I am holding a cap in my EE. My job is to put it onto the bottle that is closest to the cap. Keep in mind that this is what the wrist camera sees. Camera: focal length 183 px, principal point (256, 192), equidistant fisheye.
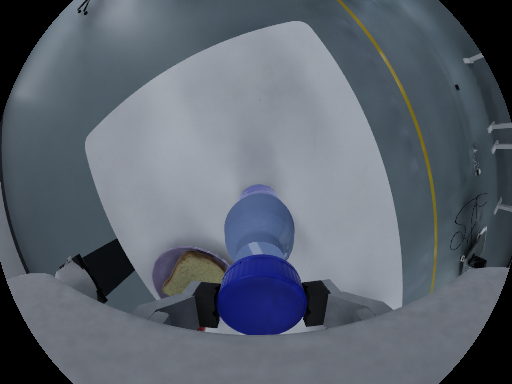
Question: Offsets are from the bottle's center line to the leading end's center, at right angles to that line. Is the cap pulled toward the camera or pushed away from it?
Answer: pulled
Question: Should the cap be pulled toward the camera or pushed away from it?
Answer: pushed
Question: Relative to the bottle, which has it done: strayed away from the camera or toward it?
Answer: toward
